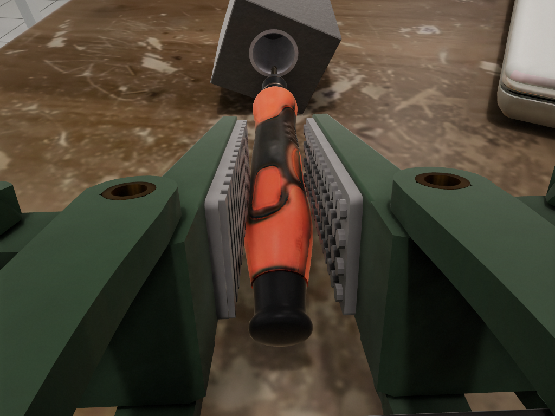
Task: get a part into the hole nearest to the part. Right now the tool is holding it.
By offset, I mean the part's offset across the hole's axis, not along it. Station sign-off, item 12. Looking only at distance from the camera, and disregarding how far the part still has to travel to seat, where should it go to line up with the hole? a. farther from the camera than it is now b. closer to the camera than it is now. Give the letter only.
b
